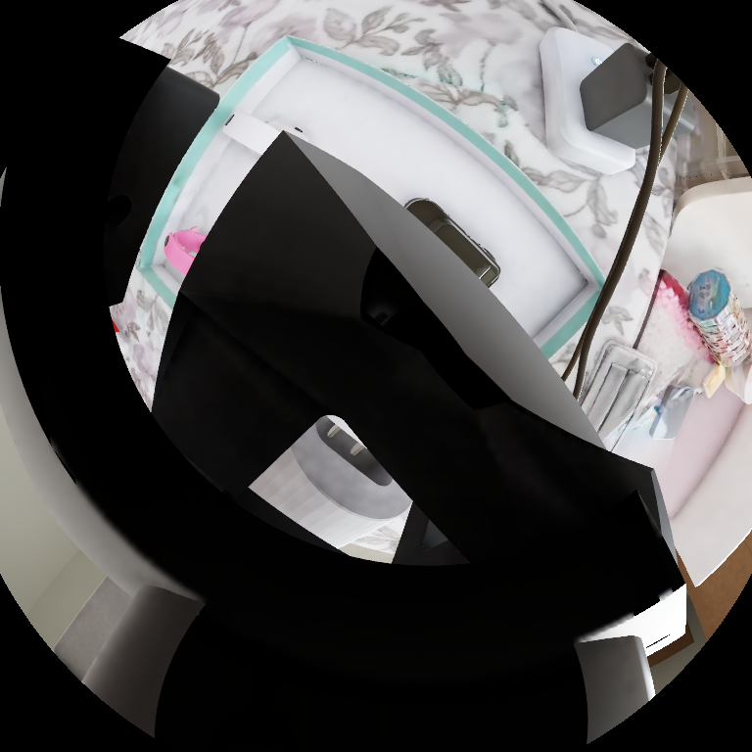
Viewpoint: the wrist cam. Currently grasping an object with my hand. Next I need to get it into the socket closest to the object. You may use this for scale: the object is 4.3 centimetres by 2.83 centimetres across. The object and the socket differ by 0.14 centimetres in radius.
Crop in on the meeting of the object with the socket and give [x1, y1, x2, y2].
[190, 320, 450, 580]
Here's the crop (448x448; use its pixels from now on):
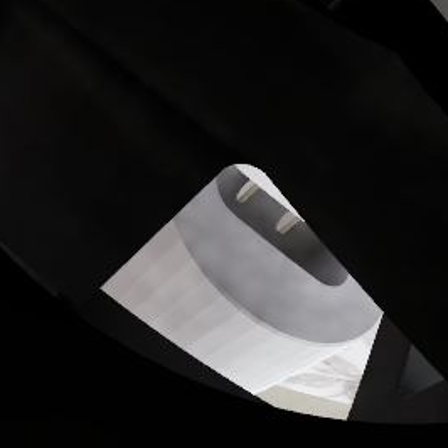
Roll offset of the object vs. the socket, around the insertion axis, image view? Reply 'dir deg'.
ccw 2
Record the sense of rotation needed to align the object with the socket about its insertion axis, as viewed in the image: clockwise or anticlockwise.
clockwise
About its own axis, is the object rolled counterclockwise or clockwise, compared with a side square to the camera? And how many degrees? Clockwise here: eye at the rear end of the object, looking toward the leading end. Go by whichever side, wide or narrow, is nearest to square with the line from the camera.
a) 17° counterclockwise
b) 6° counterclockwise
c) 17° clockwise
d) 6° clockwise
a
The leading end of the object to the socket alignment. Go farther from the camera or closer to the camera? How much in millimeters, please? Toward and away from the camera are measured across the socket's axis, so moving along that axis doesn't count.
Farther, 14.8 mm
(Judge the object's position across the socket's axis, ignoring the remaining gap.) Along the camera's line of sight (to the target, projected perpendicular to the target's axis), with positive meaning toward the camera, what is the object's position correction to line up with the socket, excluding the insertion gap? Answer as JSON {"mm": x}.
{"mm": -14.8}
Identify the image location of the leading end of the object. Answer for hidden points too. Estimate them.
[258, 214]
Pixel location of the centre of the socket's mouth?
[290, 213]
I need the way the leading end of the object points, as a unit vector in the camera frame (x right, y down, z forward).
[-0.66, 0.65, 0.38]
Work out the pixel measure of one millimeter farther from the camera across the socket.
2.1
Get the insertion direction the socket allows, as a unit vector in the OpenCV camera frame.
[-0.65, 0.65, 0.40]
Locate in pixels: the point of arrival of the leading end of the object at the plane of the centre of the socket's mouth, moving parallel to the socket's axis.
[251, 219]
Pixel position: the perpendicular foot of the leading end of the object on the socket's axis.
[297, 207]
